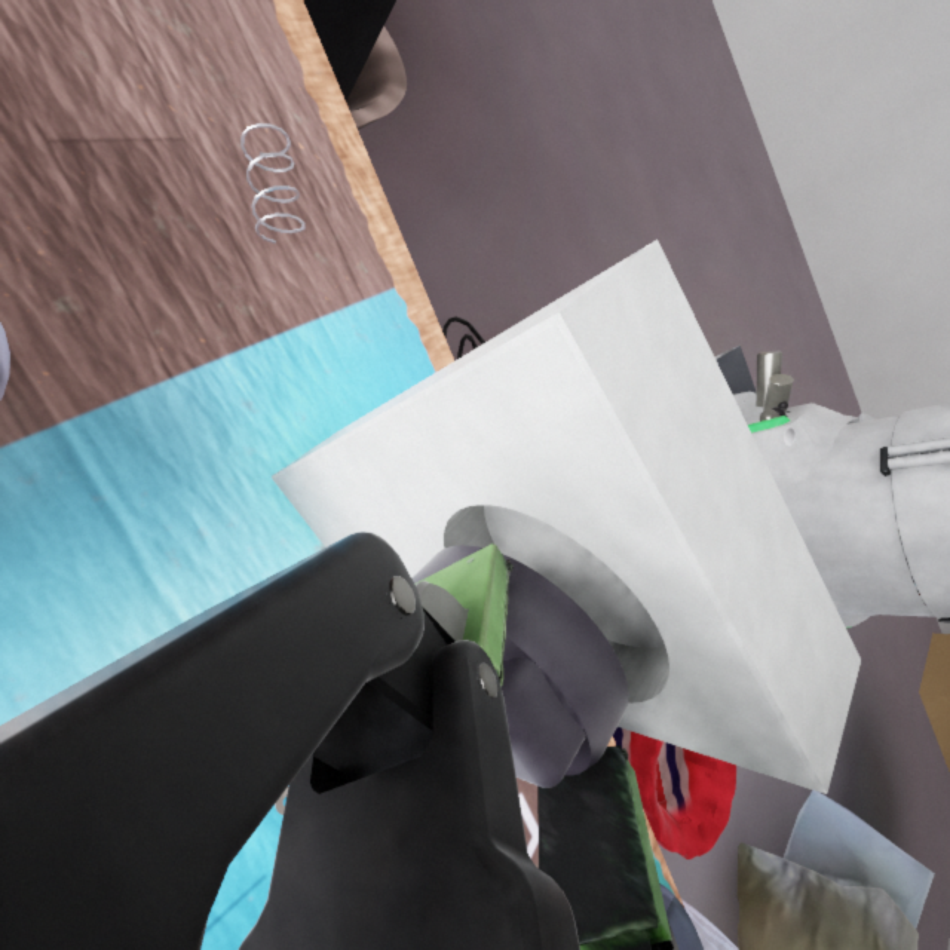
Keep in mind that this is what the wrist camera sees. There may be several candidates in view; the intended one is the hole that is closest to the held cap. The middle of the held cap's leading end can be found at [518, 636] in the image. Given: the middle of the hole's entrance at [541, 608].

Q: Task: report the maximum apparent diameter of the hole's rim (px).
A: 274

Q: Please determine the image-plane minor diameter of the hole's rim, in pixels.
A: 124

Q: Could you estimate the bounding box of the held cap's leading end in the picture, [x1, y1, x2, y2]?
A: [429, 544, 630, 724]

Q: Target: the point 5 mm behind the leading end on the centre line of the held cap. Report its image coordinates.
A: [507, 650]

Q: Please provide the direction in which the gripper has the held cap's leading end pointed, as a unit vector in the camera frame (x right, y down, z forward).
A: [0.60, -0.53, 0.60]

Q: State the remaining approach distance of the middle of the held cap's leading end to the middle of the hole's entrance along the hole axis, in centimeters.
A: 0.31 cm

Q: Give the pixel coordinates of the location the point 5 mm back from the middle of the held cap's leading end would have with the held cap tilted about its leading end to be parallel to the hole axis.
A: [507, 651]

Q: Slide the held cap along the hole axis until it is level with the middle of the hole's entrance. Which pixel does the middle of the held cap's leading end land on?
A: [524, 628]

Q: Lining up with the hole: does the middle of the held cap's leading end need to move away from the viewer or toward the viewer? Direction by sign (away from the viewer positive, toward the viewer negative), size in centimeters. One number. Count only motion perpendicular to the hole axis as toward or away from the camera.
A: -1.54

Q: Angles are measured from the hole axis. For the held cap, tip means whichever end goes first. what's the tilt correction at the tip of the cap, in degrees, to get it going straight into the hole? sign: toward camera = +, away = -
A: +3.7°

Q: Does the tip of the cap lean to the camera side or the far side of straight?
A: It leans to the far side, by 3.7°.
